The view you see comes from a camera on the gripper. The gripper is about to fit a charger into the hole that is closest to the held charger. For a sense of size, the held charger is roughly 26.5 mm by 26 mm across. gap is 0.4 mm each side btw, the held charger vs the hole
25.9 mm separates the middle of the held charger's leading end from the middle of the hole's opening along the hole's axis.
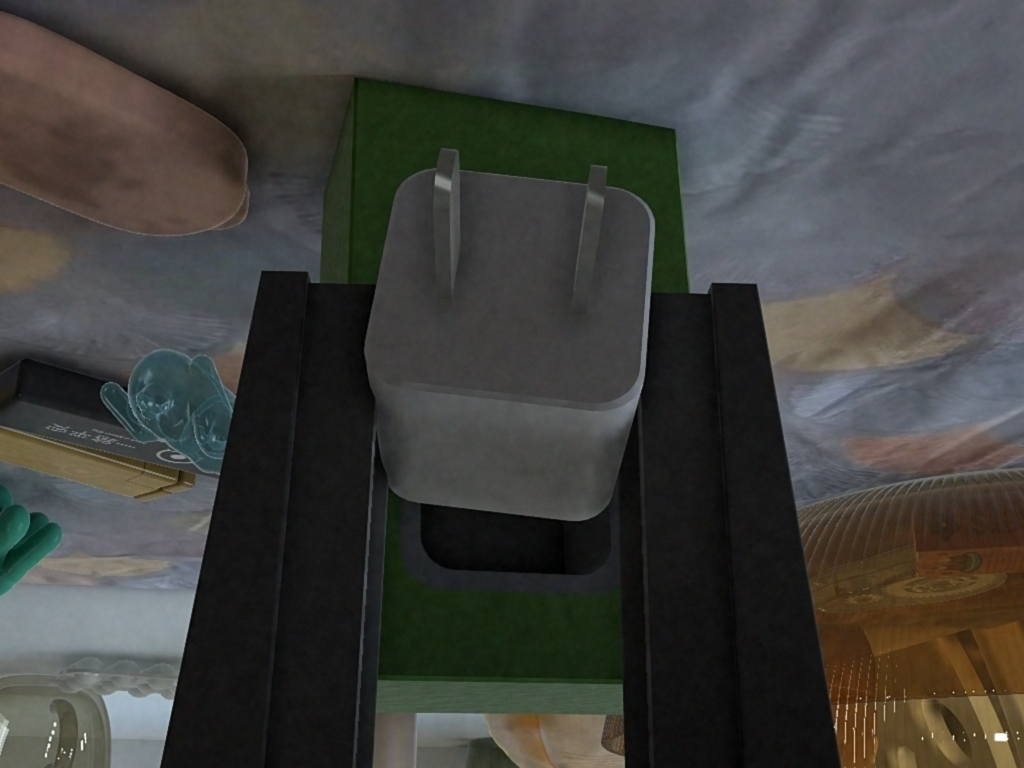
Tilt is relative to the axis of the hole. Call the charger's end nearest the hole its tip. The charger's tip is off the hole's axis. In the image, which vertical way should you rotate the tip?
Up
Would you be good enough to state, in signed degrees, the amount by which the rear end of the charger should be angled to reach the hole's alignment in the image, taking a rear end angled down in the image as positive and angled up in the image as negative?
+6°
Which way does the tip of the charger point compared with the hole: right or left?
Right
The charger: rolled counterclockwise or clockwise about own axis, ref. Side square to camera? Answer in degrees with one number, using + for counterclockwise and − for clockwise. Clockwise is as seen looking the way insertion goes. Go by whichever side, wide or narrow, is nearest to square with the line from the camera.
-3
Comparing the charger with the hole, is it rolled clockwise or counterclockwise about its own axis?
clockwise
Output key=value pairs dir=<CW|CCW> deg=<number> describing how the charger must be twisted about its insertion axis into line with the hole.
dir=CCW deg=9
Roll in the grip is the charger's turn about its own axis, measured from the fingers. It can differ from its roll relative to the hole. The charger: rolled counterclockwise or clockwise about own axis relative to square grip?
clockwise
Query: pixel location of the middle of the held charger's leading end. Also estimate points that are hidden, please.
[506, 412]
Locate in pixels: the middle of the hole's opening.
[516, 478]
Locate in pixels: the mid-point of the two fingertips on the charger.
[507, 343]
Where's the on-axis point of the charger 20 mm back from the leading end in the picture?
[512, 323]
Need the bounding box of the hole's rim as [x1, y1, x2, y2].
[420, 381, 612, 576]
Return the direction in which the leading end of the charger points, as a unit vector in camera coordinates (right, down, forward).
[-0.03, 0.48, 0.88]
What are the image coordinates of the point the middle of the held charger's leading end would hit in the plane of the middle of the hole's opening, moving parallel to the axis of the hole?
[455, 476]
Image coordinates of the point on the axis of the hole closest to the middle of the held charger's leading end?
[576, 415]
